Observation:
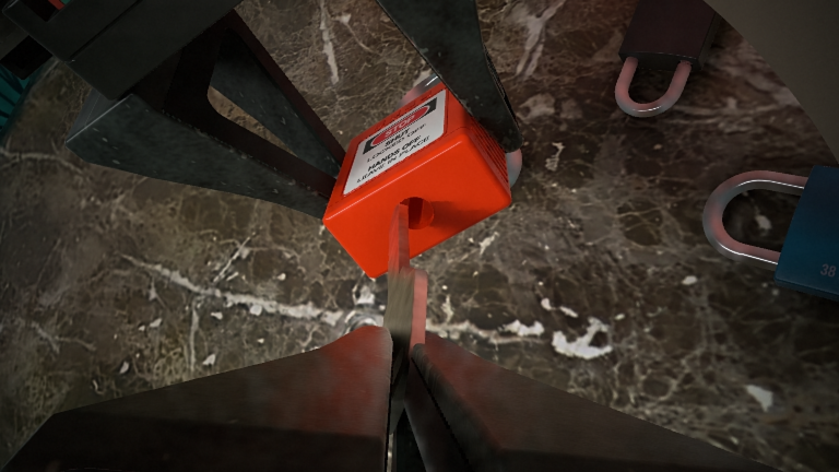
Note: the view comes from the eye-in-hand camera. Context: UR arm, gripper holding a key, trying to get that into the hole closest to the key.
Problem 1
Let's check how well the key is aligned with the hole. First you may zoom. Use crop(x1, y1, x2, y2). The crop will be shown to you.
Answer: crop(300, 130, 480, 310)
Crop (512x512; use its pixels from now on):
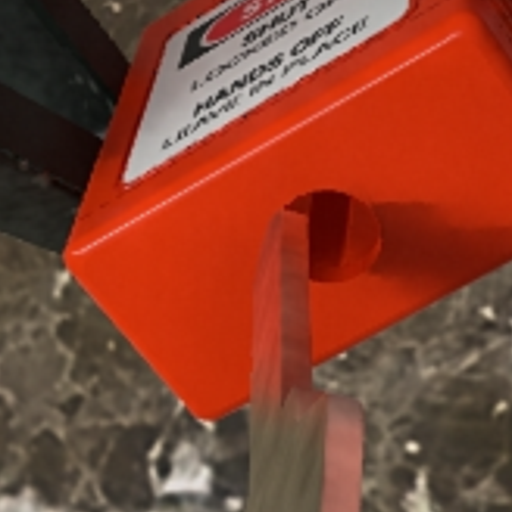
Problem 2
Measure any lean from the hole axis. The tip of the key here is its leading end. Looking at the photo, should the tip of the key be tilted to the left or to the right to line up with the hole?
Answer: To the right.
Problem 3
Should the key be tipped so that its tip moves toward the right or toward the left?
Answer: Its tip should move toward the right.
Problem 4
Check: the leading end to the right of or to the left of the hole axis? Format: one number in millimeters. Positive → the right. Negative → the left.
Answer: -3.7
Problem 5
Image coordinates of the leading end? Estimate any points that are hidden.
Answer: [279, 234]
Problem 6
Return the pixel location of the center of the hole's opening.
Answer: [327, 237]
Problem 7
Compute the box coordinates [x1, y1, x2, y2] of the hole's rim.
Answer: [274, 189, 381, 282]
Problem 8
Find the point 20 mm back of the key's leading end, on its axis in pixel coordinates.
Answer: [280, 379]
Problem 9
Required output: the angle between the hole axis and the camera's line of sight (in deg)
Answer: 30
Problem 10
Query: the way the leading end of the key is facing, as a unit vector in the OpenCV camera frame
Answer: [-0.03, -0.52, 0.86]
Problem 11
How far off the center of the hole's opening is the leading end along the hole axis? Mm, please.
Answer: 3.5 mm
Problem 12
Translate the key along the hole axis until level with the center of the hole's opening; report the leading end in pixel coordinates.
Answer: [283, 211]
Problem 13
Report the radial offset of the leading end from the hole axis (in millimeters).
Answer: 4.0
